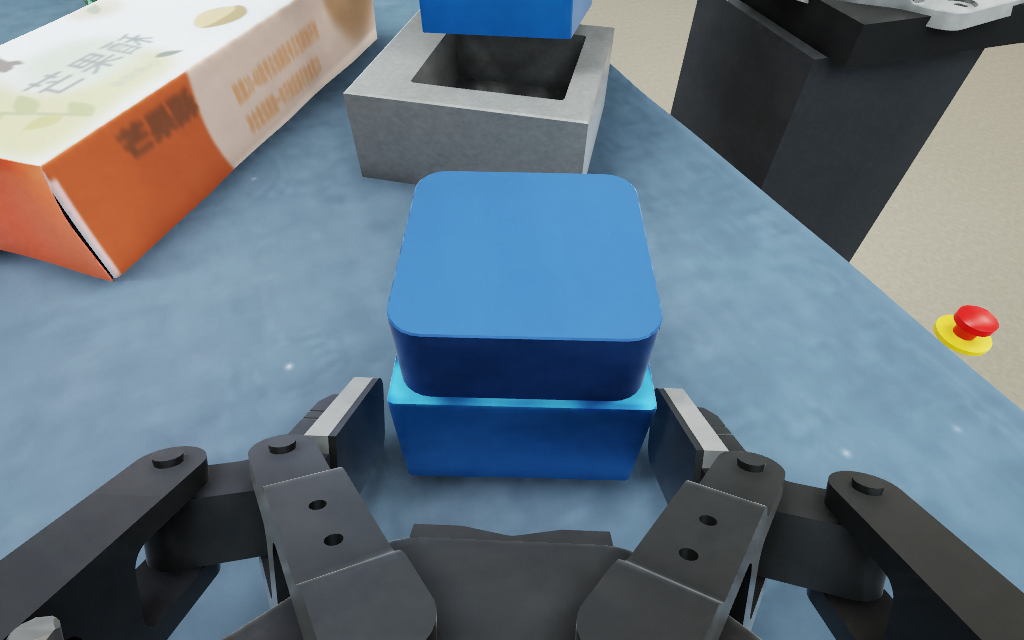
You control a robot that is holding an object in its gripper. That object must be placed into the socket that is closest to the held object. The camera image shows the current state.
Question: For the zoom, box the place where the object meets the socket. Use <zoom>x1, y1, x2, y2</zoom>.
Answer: <zoom>340, 0, 680, 340</zoom>
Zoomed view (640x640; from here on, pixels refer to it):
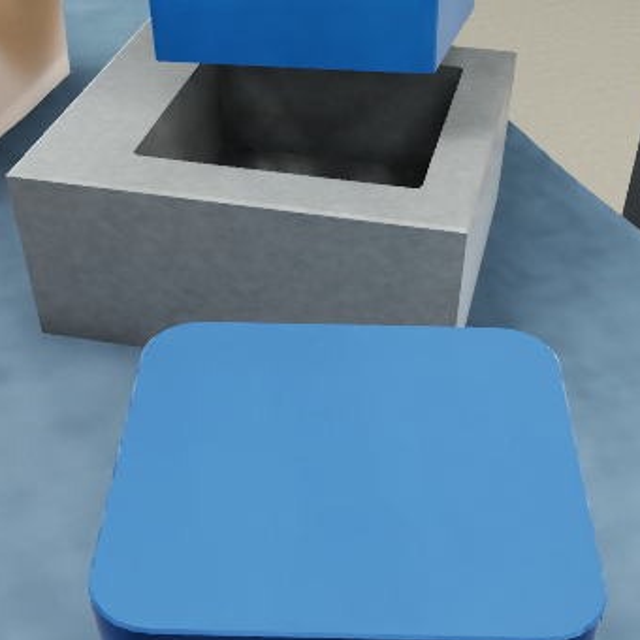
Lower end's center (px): (324, 32)
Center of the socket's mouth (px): (307, 108)
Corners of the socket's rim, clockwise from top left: (216, 42), (464, 67), (421, 189), (129, 154)
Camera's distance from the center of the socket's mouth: 27.0 cm
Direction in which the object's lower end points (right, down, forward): [0.02, 0.75, 0.66]
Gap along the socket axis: 9.1 mm
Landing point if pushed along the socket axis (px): (324, 71)
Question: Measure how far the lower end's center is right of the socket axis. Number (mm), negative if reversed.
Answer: +3.9
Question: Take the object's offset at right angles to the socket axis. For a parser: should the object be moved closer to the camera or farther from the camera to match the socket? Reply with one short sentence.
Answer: It should be moved closer to the camera.
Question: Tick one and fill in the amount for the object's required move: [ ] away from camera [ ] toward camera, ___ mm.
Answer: Toward camera, 20.8 mm
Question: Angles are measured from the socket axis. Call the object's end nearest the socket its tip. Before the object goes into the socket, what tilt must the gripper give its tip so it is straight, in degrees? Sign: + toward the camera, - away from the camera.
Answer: -7.4°
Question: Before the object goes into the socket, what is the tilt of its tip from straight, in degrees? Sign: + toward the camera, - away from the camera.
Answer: +7.4°
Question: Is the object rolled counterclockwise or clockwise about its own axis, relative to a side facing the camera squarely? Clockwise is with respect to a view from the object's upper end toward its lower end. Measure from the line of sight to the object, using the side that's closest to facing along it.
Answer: Clockwise
